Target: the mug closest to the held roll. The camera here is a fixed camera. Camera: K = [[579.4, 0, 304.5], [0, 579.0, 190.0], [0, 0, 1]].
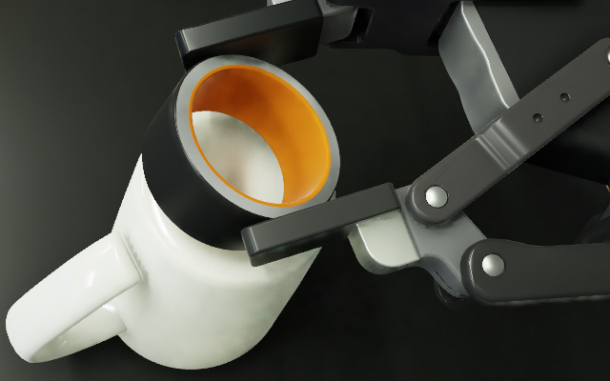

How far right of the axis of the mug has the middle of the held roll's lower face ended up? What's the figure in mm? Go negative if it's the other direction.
-6
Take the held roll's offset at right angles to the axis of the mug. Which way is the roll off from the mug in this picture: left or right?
left
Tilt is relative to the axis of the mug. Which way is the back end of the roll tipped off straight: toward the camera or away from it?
The back end is tipped away from the camera.
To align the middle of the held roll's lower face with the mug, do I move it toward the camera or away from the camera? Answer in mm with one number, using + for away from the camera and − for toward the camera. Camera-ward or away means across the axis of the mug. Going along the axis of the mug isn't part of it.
4
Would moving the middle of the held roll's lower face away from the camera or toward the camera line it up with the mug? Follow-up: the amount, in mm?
away, 4 mm
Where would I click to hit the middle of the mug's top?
(242, 182)
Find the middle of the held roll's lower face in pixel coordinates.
(224, 171)
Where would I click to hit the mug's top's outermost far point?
(275, 112)
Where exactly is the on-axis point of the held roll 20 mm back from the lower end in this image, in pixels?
(258, 135)
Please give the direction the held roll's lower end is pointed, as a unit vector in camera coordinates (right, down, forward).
[-0.53, 0.42, 0.73]
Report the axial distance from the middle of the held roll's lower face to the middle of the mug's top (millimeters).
9 mm
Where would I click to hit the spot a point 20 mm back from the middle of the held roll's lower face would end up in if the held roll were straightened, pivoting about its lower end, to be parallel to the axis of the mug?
(238, 137)
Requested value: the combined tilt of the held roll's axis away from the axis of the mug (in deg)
15°
